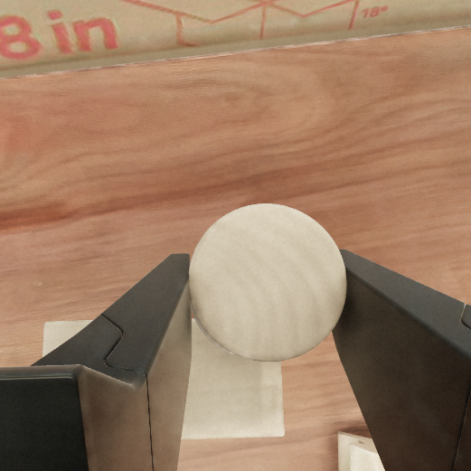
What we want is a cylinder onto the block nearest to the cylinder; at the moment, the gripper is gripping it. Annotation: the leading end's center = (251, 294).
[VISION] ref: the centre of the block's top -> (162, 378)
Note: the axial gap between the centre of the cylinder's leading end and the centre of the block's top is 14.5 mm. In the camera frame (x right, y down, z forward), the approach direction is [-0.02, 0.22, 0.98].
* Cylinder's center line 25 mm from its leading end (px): (264, 285)
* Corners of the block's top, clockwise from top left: (42, 320), (279, 315), (286, 437), (37, 445)
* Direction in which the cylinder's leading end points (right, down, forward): [-0.02, 0.23, 0.97]
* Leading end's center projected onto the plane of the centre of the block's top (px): (245, 298)
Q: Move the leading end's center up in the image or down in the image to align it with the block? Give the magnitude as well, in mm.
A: Down, 20.0 mm
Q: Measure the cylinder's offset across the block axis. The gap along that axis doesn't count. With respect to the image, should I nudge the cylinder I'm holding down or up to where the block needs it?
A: down
